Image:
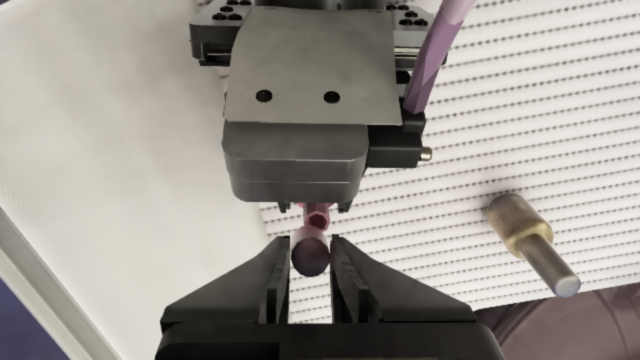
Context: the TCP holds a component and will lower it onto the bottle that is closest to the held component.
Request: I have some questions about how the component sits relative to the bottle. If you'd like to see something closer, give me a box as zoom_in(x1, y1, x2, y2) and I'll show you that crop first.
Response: zoom_in(250, 170, 410, 330)
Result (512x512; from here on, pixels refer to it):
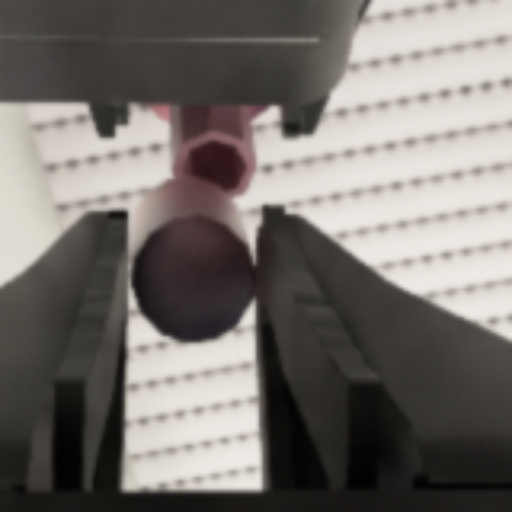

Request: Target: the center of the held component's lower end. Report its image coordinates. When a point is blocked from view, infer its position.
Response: [186, 235]

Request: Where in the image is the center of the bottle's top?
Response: [213, 168]

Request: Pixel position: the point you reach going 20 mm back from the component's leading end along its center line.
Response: [190, 260]

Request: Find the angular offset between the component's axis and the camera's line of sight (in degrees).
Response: 9 degrees

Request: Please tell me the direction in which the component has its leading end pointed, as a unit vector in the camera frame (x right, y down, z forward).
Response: [-0.05, -0.01, 1.00]

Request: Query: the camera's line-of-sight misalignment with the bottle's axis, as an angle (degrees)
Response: 31 degrees

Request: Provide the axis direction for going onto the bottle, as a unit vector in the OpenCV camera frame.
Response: [-0.04, -0.43, 0.90]

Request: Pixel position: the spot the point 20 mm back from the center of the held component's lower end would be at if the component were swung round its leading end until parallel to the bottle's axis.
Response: [189, 324]

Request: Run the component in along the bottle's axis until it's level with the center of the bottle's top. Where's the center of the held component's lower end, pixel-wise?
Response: [185, 181]

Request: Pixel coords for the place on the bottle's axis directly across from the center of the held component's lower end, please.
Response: [217, 222]

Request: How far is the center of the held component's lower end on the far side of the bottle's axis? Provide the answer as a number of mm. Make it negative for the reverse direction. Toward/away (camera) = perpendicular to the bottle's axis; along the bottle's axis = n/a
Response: 2

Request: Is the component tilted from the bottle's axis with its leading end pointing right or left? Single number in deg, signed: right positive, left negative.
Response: -2

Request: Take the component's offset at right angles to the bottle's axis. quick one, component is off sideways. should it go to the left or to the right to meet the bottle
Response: to the right

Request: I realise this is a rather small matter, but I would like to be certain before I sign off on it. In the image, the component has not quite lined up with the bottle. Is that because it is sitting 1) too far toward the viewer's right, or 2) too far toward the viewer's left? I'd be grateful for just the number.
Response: 2

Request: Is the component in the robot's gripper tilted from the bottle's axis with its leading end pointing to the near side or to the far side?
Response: Far side

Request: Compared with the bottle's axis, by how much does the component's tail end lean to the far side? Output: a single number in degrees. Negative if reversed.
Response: -24

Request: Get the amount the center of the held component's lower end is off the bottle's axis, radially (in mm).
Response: 5 mm
